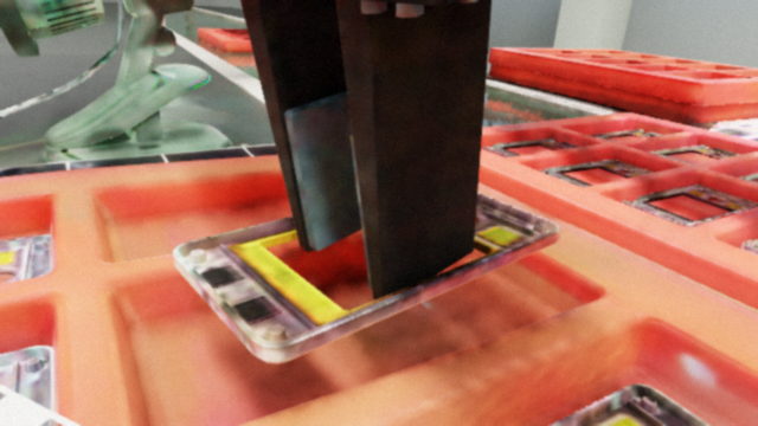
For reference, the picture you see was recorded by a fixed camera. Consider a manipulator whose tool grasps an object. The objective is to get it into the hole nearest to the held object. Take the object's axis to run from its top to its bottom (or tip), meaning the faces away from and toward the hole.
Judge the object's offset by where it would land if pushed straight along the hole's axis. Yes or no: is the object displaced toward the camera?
Yes

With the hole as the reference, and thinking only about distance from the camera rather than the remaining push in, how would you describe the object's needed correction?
Further from the camera

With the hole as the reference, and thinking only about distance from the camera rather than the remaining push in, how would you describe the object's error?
Closer to the camera than the target

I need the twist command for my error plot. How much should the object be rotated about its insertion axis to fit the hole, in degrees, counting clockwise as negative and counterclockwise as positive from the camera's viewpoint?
-9.1°

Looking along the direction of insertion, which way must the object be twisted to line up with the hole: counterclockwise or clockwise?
clockwise

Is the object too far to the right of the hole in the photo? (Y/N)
Y
